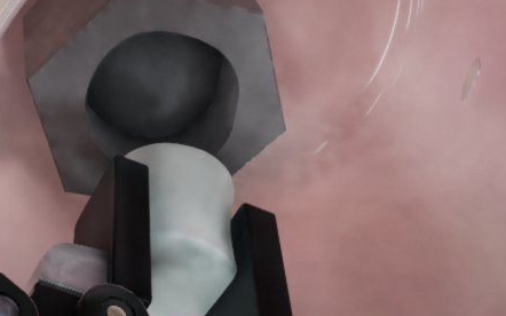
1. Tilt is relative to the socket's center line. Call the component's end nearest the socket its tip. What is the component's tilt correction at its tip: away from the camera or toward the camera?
The tip needs 8° away from the camera.

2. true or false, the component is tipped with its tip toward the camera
true

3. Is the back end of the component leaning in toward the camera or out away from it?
away

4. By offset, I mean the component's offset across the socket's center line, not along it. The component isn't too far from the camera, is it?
Yes, it is.

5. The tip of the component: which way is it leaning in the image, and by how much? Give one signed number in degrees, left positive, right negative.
-12°

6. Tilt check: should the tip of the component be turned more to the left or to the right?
left
